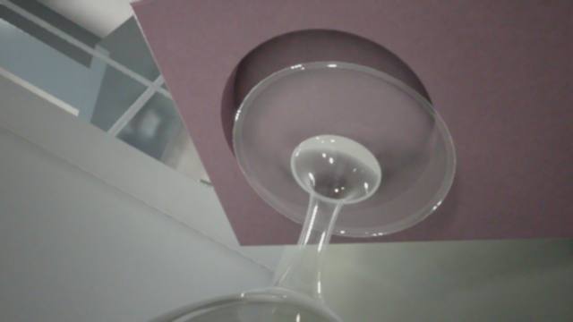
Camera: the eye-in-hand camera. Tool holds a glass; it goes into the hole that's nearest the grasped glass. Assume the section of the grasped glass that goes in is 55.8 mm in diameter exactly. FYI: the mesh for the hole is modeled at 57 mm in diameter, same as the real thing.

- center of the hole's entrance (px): (323,132)
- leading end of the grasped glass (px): (339,157)
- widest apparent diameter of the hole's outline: 219 px
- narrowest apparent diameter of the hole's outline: 179 px
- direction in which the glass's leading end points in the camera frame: [0.27, -0.64, 0.72]
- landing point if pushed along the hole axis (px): (342,141)
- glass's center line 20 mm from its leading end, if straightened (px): (325,210)
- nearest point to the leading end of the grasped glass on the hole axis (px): (318,147)
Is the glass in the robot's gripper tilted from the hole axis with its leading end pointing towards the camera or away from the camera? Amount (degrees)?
4 degrees towards
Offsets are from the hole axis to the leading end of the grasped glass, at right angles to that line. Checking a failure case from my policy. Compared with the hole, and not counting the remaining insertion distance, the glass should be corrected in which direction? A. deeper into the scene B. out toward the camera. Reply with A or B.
B
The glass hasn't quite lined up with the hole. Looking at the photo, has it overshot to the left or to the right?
It has overshot to the right.
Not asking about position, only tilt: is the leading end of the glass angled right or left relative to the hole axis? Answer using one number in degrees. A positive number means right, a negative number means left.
1
